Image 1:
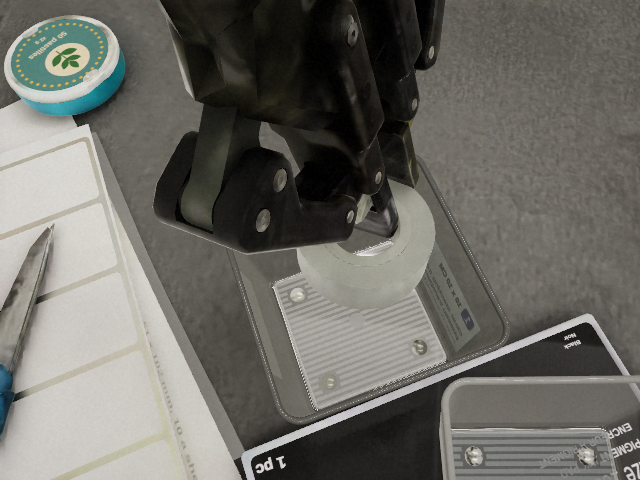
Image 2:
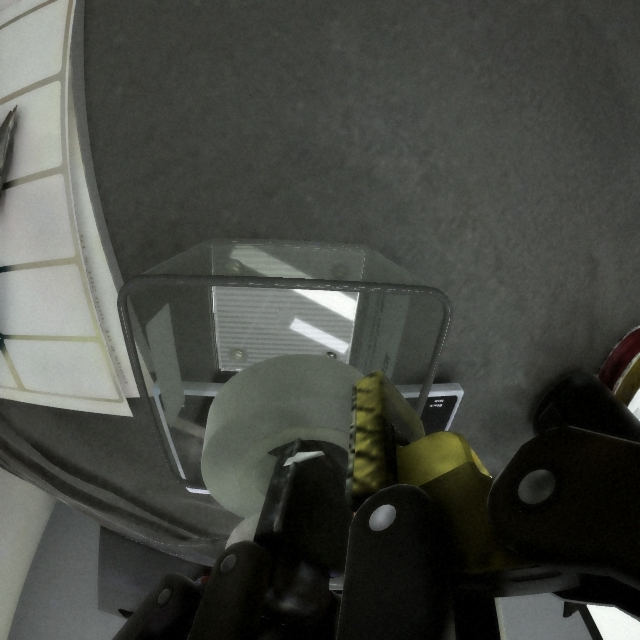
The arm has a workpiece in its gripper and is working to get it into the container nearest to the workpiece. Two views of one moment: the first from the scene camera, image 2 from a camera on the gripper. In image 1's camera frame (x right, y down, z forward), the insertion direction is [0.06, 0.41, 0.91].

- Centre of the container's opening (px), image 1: (357, 273)
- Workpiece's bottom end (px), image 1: (362, 249)
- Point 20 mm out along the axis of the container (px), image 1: (357, 255)
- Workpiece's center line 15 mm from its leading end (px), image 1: (364, 230)
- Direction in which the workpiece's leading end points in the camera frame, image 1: [0.01, 0.52, 0.86]
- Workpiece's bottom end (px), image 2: (296, 429)
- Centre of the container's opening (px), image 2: (281, 419)
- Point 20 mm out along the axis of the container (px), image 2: (281, 467)
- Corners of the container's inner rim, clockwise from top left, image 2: (117, 284), (453, 298), (387, 489), (175, 485)
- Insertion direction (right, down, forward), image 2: [-0.07, -0.48, 0.87]
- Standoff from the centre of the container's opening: 9.3 mm
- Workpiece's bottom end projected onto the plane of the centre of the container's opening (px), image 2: (295, 408)
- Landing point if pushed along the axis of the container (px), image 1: (361, 258)
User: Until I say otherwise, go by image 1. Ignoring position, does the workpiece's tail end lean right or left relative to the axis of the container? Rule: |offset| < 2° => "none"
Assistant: Right
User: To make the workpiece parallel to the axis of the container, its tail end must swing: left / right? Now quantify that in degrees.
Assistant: Left, 3°
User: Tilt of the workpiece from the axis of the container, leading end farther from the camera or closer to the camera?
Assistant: Closer
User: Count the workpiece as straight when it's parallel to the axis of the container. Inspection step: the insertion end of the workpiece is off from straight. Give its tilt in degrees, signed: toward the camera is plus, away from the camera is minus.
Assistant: 7°
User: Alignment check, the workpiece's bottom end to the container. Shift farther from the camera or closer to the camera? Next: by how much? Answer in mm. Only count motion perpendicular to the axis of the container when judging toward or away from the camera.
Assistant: Closer, 6.9 mm
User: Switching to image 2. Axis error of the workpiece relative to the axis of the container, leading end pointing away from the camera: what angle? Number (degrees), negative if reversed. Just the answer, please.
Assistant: +5
